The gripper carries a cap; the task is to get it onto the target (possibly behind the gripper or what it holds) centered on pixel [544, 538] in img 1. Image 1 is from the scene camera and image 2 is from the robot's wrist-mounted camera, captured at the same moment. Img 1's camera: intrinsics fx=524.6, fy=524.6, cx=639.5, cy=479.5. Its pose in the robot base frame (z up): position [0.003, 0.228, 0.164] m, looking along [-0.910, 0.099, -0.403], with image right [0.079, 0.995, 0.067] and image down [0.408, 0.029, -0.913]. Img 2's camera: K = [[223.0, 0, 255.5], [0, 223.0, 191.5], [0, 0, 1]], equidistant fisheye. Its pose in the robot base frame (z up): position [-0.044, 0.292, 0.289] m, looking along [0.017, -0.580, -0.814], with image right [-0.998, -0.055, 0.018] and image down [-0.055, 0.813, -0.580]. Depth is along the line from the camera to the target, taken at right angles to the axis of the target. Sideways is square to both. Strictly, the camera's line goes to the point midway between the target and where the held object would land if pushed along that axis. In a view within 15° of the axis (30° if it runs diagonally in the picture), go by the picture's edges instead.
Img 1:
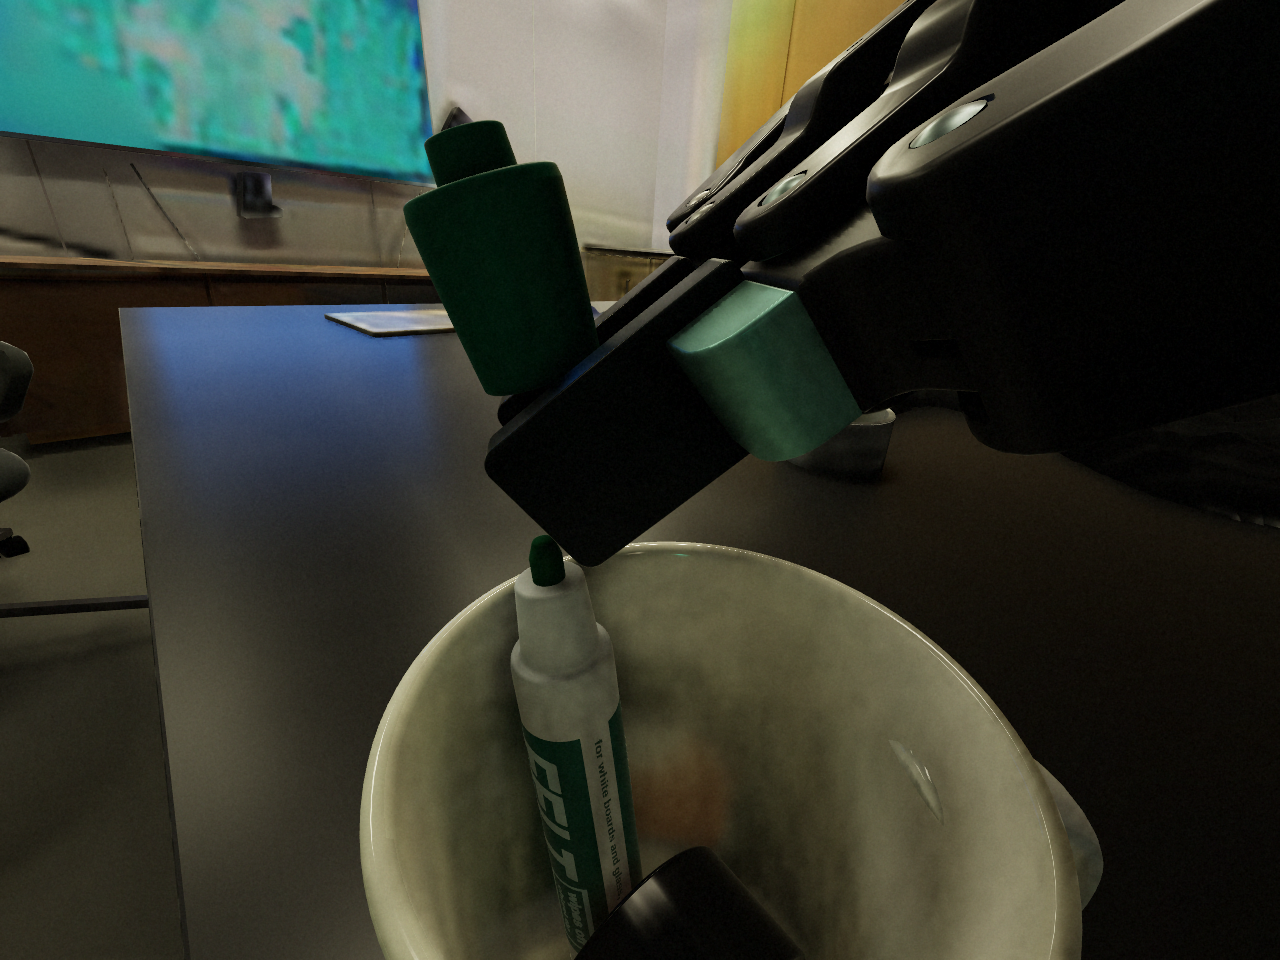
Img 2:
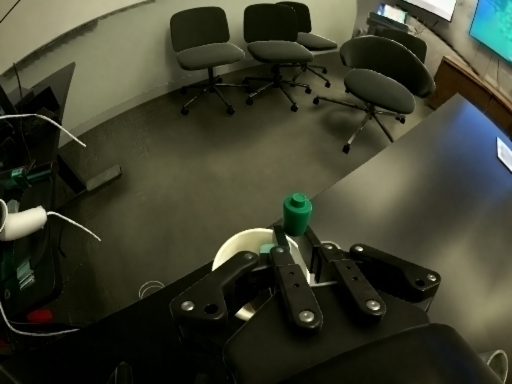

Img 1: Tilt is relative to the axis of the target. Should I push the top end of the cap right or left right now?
Right
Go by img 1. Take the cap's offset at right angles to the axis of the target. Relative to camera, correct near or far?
Near
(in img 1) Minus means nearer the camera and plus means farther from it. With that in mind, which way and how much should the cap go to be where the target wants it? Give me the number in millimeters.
-1.8 mm
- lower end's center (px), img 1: (544, 372)
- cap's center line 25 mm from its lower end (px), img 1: (470, 169)
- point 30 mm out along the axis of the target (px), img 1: (542, 339)
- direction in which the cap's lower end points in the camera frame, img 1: [0.27, 0.86, 0.44]
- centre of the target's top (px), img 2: (286, 242)
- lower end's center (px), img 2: (293, 228)
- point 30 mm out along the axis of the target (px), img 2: (292, 225)
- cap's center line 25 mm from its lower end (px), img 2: (297, 201)
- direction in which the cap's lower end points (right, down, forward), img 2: [-0.01, 0.82, 0.57]
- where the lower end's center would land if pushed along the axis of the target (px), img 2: (288, 242)
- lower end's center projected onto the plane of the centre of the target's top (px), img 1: (545, 532)
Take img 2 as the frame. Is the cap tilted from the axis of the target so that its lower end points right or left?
right
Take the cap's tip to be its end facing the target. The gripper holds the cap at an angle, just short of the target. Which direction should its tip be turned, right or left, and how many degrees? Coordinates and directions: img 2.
Left, 8 degrees
